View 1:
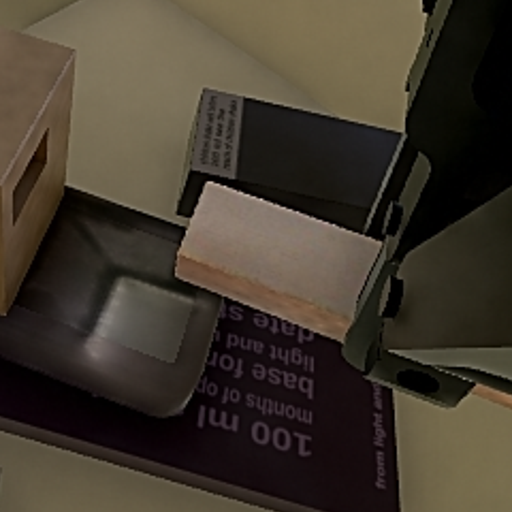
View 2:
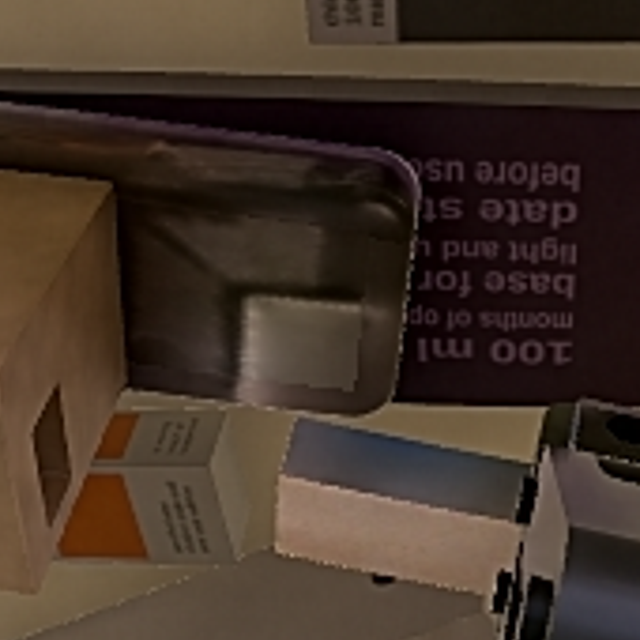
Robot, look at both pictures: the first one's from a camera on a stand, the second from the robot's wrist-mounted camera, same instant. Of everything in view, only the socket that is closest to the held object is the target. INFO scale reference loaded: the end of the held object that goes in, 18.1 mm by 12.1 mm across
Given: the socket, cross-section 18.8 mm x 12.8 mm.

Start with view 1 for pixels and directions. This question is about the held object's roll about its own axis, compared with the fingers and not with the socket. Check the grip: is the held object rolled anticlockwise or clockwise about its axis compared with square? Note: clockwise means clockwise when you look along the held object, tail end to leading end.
anticlockwise

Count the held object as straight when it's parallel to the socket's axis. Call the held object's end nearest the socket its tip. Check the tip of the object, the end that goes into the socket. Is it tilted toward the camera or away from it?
Away from it

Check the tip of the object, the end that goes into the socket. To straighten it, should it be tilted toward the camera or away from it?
Toward the camera

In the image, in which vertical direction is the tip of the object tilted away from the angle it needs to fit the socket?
Up

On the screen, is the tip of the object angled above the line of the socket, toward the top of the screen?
Yes

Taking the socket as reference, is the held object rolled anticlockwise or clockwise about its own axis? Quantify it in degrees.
anticlockwise, 9 degrees

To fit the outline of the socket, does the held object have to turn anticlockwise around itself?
no
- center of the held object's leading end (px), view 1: (190, 228)
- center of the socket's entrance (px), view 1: (30, 176)
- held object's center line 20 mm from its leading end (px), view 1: (284, 263)
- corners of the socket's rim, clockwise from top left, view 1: (48, 126), (46, 162), (12, 228), (12, 193)
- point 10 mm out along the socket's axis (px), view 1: (74, 191)
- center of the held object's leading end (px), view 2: (284, 484)
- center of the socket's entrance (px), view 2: (52, 456)
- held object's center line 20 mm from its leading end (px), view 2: (420, 512)
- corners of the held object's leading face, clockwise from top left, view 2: (296, 413), (290, 493), (273, 553), (277, 474)
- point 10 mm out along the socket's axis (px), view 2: (115, 465)
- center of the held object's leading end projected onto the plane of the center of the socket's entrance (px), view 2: (52, 456)
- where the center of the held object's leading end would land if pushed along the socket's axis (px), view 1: (31, 175)
